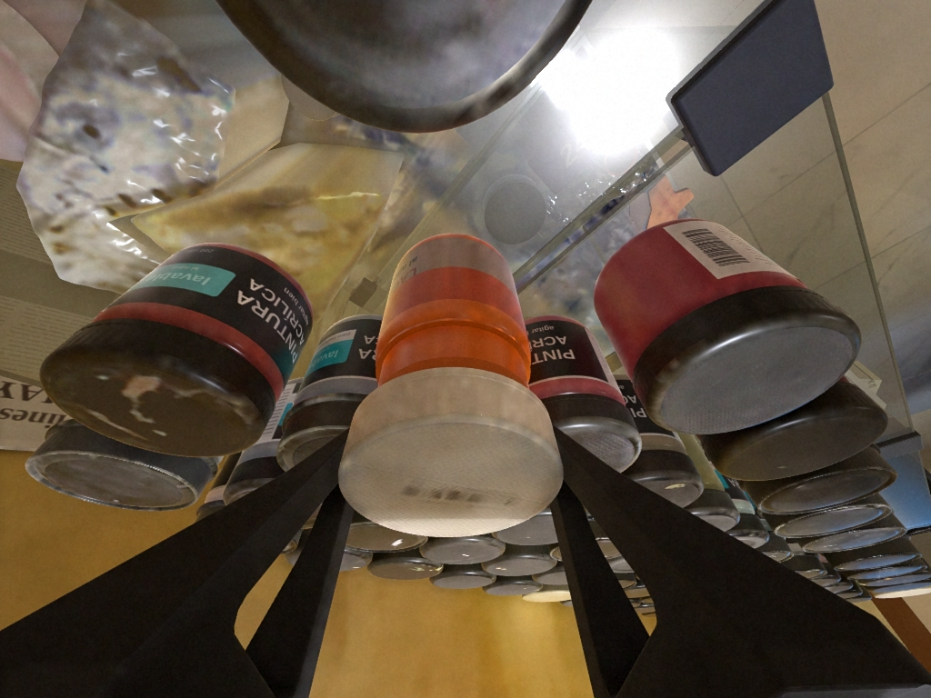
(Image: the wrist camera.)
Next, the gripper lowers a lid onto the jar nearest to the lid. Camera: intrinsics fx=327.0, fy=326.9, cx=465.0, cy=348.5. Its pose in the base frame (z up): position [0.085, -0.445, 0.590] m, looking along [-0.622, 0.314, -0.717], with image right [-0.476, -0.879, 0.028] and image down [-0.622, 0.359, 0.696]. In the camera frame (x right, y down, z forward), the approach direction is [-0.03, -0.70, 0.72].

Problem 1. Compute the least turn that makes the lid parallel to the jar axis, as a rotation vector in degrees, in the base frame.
[-3, -5, 0]

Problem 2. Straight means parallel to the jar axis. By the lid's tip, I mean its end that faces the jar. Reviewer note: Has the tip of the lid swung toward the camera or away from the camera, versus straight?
The tip has swung 6° away from the camera.

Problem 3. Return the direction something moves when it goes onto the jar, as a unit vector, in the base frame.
[0.00, 0.00, -1.00]

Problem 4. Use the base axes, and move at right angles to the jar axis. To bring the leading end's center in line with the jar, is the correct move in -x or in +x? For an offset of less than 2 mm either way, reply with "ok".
ok

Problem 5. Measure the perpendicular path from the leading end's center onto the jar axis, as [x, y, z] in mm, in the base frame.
[-0.4, -0.5, 0.0]

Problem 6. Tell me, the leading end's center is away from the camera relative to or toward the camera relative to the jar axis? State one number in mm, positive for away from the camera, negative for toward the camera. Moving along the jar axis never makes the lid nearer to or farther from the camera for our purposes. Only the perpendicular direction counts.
-0.1

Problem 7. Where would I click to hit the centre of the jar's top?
(453, 410)

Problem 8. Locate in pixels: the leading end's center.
(452, 440)

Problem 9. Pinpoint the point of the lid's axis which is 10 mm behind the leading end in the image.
(452, 468)

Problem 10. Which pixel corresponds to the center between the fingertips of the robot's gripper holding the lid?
(452, 439)

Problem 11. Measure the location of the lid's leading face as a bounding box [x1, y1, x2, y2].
[351, 367, 551, 491]

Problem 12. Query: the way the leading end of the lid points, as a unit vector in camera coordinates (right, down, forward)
[-0.03, -0.62, 0.78]

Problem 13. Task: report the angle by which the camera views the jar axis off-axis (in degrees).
55°

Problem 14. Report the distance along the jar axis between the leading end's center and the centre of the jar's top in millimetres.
11.7 mm

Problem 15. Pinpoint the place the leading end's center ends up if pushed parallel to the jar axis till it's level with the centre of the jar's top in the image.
(452, 410)
